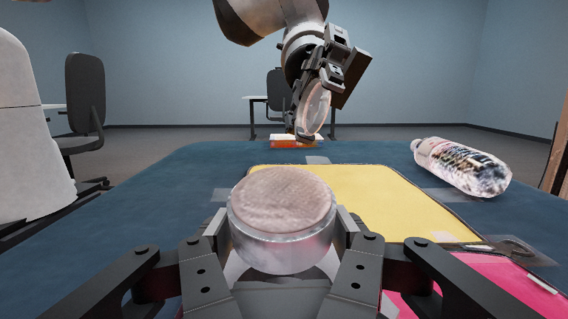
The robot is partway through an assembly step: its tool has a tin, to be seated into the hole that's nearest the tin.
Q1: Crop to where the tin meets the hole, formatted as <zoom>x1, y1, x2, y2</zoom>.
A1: <zoom>190, 119, 390, 319</zoom>
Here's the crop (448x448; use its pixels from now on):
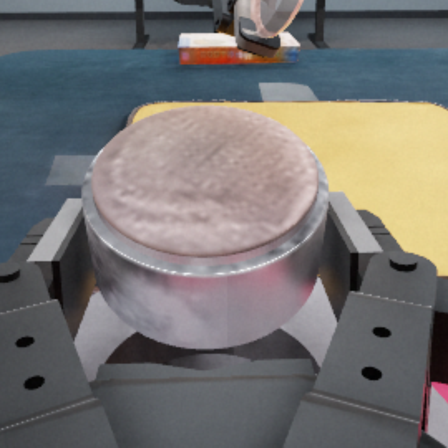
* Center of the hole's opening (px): (210, 385)
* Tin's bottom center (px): (206, 248)
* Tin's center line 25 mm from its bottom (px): (205, 176)
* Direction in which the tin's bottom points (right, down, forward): [0.01, 0.84, 0.54]
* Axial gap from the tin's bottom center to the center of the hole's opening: 39.1 mm
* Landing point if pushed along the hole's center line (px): (207, 371)

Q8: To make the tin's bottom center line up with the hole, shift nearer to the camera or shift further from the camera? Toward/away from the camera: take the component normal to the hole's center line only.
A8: Nearer

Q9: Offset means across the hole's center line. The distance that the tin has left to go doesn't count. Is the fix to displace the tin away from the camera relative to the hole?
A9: No

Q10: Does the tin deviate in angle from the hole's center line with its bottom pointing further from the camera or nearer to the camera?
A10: Further

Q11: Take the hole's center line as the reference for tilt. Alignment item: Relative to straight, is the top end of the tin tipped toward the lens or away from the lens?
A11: The top end is tipped 17° toward the lens.

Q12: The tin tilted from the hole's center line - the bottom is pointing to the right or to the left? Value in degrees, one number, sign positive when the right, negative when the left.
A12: 0
